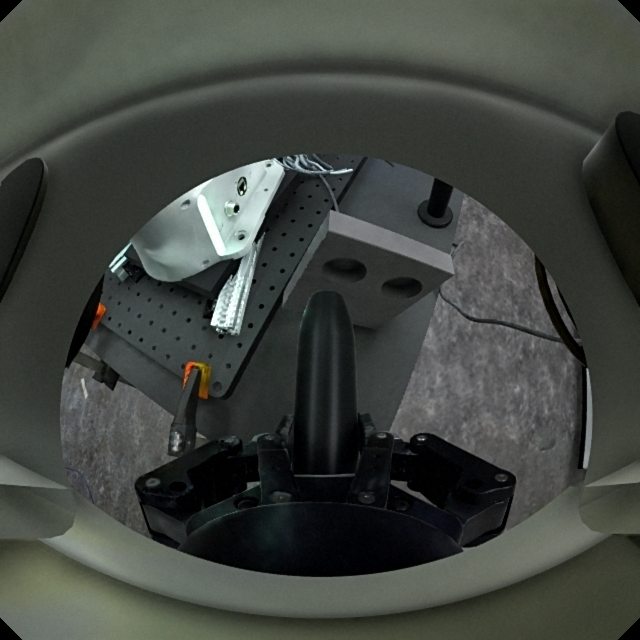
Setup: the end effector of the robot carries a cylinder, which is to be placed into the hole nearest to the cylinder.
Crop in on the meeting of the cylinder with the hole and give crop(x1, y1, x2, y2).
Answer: crop(190, 170, 510, 490)
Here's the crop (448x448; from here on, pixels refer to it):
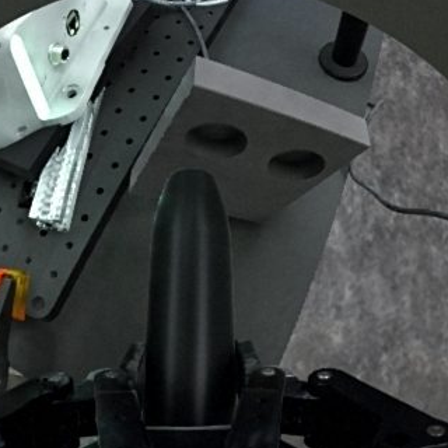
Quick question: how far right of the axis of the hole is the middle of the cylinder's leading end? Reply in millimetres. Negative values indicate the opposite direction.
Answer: -11.9
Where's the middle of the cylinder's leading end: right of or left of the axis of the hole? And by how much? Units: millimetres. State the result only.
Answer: left, 11.9 mm
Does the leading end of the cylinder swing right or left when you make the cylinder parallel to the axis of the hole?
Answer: right
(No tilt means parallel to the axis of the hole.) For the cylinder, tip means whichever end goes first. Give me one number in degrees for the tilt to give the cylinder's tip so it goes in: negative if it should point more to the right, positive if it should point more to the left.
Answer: -3.4°
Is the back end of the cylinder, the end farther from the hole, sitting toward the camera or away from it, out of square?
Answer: Toward the camera
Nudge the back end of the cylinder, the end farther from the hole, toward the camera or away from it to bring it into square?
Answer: Away from it
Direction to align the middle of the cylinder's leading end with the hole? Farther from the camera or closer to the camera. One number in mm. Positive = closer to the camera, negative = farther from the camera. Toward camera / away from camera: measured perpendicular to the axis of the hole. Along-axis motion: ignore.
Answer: -0.6
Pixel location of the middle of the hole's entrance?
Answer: [215, 142]
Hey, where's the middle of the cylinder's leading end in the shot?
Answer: [191, 180]
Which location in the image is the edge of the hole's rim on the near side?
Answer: [217, 122]
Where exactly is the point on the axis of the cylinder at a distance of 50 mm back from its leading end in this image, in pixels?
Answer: [190, 270]
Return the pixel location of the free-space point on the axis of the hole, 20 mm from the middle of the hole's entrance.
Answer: [214, 173]
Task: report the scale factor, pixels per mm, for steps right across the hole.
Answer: 1.8
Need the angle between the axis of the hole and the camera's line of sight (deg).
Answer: 55.7°
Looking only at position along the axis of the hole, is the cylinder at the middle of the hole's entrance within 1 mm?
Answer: no
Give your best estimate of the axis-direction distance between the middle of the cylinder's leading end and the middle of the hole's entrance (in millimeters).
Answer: 25.3 mm
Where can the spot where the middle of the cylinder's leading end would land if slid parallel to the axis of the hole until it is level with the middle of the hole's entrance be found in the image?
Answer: [194, 140]
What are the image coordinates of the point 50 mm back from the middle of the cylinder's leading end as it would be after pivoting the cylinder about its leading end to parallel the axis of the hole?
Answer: [184, 272]
